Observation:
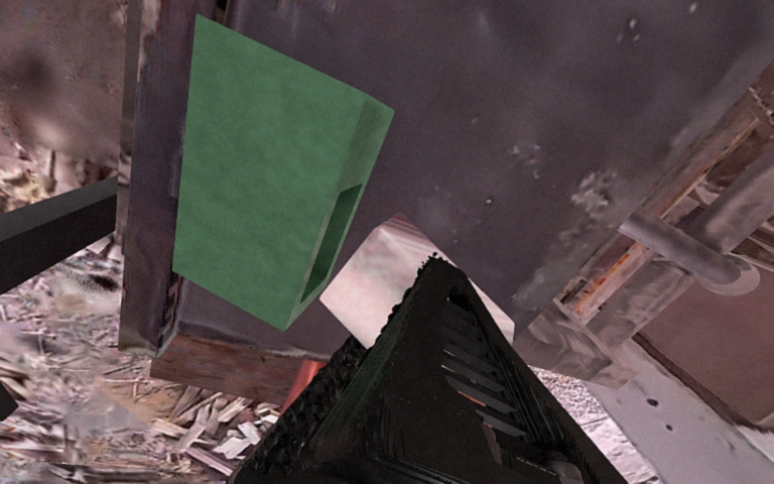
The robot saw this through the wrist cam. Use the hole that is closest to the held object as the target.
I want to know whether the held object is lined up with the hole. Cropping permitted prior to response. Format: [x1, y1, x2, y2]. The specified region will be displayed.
[230, 110, 480, 360]
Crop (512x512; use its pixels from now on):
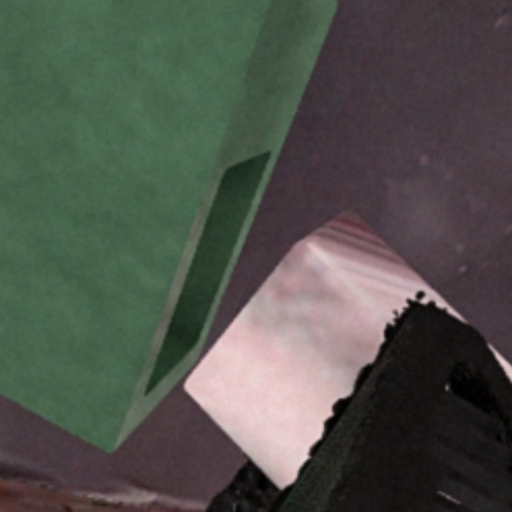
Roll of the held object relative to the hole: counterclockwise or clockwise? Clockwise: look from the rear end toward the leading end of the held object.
Counterclockwise
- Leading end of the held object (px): x=260, y=300
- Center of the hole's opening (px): x=208, y=273
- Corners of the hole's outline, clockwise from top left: x=224, y=168, x=272, y=149, x=196, y=344, x=142, y=400
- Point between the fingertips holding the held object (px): x=364, y=385
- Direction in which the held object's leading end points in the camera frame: [-0.71, -0.70, 0.08]
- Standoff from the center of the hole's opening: 14 mm
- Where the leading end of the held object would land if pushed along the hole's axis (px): x=207, y=273
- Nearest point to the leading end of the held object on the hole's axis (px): x=260, y=300
